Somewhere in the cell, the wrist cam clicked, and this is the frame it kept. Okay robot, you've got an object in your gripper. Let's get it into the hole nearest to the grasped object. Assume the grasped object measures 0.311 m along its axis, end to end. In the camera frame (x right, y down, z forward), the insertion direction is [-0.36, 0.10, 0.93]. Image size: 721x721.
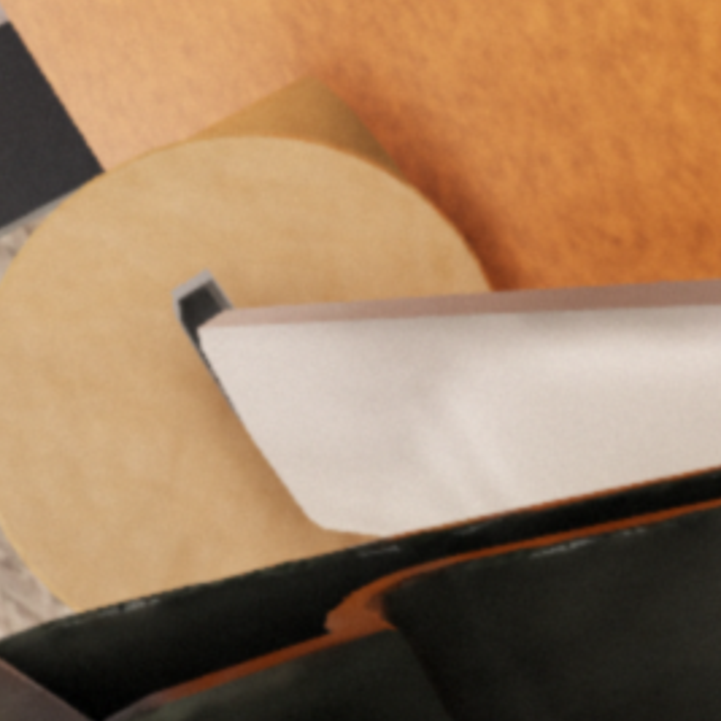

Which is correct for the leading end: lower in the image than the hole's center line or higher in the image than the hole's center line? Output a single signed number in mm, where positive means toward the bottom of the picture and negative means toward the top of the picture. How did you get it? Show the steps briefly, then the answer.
Leading end at [269, 424], hole at [257, 393]
Gap along the axis ≈ 14.1 mm
Pushed straight in, it lands at [255, 423]
Its miss has a component of 30.1 px toward the bottom of the picture
Scale that way ≈ 8.19 px/mm
Offset = 30.1 / 8.19 = 3.7 mm
=> 3.7
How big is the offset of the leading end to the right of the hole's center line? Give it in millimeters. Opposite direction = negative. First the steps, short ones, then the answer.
Leading end at [269, 424], hole at [257, 393]
Gap along the axis ≈ 14.1 mm
Pushed straight in, it lands at [255, 423]
Its miss has a component of 1.1 px to the left
Scale that way ≈ 8.37 px/mm
Offset = 1.1 / 8.37 = 0.1 mm
=> -0.1
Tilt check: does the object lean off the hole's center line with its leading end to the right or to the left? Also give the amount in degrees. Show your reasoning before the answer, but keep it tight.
Leading end at [269, 424]
50 mm back along its center line: [506, 440]
If it were straight, that would be at [336, 430]
The difference has a component of 175.7 px to the right
At about 10.81 px/mm, that's 175.7 / 10.81 = 16.3 mm
Its rear end leans asin(16.3 / 50) = 19° that way, so its leading end points to the left
=> 19 degrees left
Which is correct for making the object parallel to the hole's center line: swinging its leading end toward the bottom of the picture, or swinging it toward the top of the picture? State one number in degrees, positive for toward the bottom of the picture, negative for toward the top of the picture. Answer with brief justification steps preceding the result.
Leading end at [269, 424]
50 mm back along its center line: [506, 440]
If it were straight, that would be at [336, 430]
The difference has a component of 11.5 px toward the bottom of the picture
At about 10.96 px/mm, that's 11.5 / 10.96 = 1.0 mm
Its rear end leans asin(1.0 / 50) = 1° that way, so its leading end points toward the top of the picture
=> 1
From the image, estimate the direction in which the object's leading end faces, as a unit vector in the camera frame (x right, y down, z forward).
[-0.65, 0.06, 0.76]
